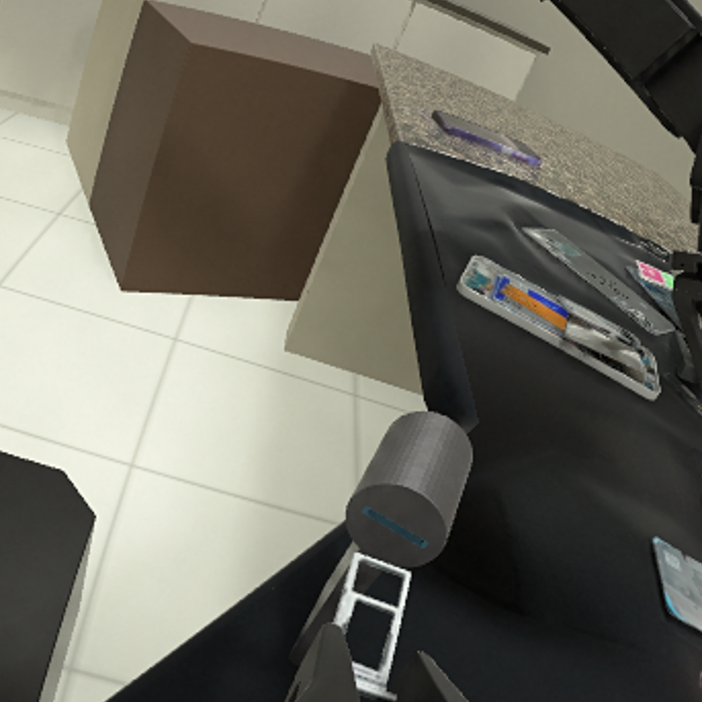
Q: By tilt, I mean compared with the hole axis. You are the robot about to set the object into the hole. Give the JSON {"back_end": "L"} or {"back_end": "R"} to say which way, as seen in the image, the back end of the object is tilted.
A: {"back_end": "R"}
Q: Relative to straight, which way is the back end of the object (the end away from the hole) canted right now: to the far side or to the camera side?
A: Far side
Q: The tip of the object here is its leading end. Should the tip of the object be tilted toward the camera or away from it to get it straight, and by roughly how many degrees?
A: Away from the camera, 18.0°
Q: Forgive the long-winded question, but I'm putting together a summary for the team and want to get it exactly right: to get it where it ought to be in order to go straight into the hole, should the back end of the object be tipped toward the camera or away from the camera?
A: Toward
